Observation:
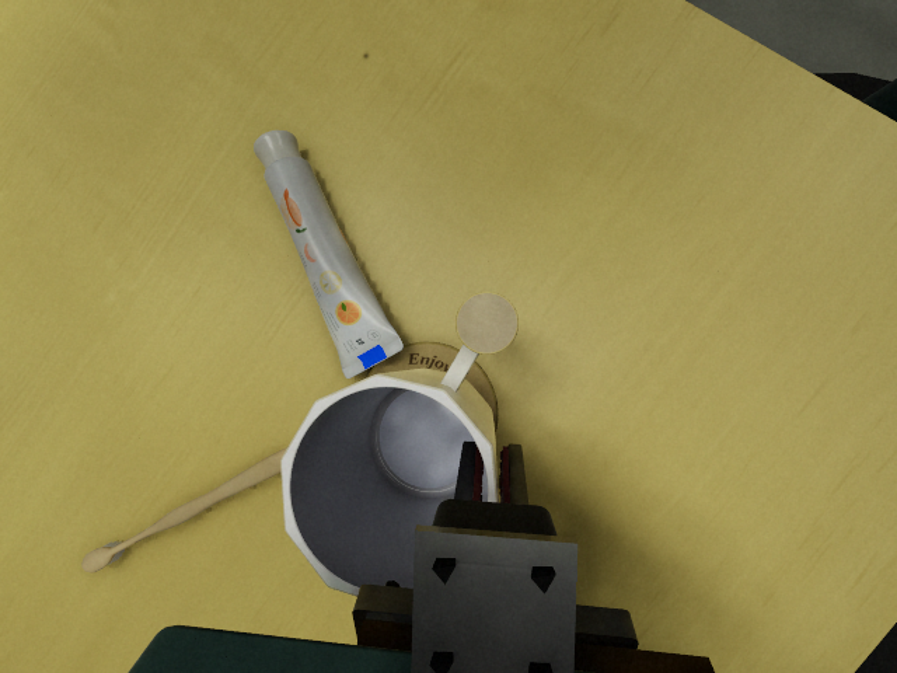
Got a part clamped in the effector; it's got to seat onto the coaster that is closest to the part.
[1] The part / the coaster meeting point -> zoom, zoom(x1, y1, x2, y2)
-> zoom(270, 250, 590, 570)
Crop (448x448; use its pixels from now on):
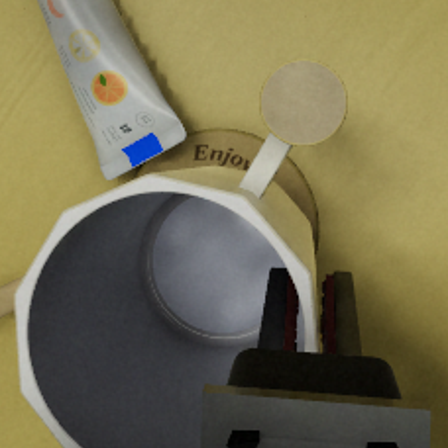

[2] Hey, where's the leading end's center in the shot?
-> [223, 258]

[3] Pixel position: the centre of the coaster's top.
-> [218, 228]

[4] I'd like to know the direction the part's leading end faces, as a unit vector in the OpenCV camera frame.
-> [0.11, 0.06, 0.99]

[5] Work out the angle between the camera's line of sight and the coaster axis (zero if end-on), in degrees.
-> 13°

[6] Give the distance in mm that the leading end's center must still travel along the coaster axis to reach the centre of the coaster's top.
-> Hard to tell when looking along the axis: about 7 to 37 mm. A side view would settle it.

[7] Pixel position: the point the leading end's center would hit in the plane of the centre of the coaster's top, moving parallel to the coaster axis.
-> [231, 248]

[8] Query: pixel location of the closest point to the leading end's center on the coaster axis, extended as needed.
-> [208, 236]

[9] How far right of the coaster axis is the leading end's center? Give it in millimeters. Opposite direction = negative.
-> +6.9

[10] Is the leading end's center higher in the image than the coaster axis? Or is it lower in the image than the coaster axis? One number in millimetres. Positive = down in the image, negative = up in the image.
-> +10.0

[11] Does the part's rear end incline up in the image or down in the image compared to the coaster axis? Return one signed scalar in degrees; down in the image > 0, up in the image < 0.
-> -1

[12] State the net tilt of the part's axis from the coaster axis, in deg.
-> 1°

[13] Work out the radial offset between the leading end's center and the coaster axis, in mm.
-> 12.1 mm
